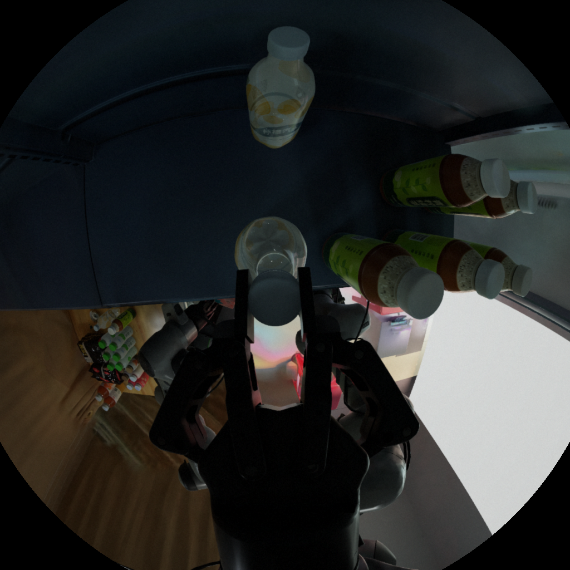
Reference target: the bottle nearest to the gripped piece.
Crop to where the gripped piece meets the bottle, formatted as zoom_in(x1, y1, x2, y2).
zoom_in(220, 230, 330, 340)
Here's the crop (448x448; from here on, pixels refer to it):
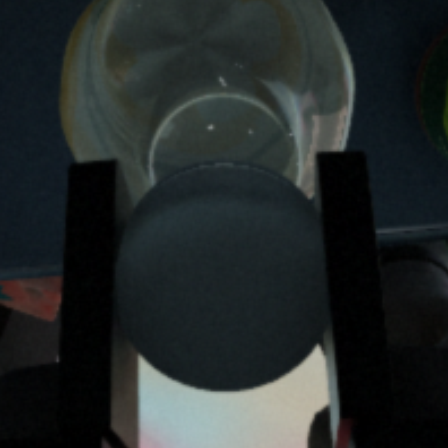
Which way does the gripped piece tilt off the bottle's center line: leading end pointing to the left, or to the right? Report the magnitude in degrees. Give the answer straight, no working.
Right, 3 degrees
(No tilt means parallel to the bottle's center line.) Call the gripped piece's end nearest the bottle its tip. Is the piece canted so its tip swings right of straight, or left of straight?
Right
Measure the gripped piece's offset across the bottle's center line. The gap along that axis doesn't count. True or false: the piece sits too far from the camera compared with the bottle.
True
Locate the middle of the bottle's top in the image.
(222, 167)
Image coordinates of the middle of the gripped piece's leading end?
(225, 258)
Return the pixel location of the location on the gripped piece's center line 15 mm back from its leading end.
(224, 297)
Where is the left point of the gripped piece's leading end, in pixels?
(124, 272)
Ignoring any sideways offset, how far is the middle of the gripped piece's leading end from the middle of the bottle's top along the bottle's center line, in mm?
Unclear when looking along the axis: probably 0 to 13 mm. A side view would settle it.
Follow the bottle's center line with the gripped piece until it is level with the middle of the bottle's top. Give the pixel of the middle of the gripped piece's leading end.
(222, 236)
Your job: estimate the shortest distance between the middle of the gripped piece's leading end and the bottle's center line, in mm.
11.1 mm
